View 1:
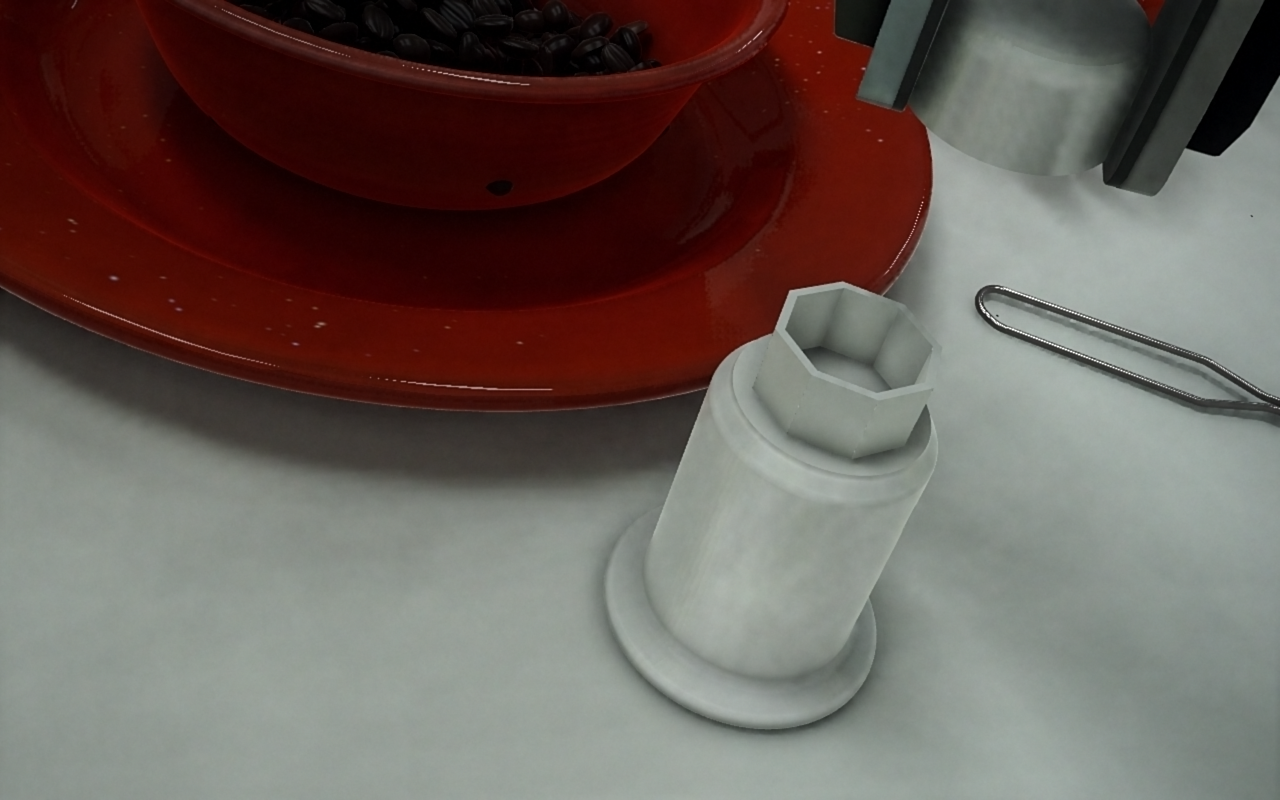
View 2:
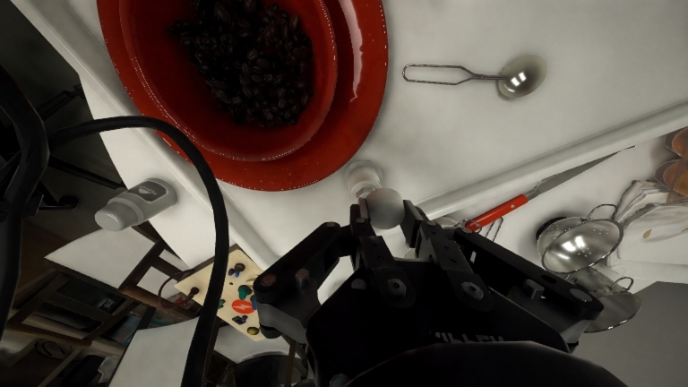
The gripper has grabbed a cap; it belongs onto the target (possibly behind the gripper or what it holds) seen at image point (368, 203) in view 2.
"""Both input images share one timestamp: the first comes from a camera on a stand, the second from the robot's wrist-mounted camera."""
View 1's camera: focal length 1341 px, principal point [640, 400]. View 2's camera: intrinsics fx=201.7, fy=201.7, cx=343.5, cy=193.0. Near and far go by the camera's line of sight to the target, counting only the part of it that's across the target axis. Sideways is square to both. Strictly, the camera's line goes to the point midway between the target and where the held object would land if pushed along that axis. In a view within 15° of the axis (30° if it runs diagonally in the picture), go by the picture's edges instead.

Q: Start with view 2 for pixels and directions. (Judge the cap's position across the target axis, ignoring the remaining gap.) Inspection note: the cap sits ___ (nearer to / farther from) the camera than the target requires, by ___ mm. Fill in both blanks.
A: Nearer to, 15.9 mm

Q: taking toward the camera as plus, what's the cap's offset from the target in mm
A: +15.9 mm

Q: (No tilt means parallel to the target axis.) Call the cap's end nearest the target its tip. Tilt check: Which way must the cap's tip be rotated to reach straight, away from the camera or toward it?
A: The tip must be rotated 6° away from the camera.

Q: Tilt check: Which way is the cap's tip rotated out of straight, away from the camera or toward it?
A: The tip is rotated 6° toward the camera.

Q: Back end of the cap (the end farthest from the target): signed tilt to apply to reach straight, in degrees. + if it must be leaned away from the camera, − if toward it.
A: -6°

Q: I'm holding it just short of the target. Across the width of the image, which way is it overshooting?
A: To the right.

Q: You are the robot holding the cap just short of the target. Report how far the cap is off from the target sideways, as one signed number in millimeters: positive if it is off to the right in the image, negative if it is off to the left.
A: +13.0 mm

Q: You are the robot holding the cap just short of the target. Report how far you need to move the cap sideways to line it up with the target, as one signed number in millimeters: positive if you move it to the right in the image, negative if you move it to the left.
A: -13.0 mm

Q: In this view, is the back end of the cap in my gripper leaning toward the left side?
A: Yes

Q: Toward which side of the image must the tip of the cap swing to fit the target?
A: Left

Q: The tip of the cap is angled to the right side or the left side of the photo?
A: It is angled to the right side.
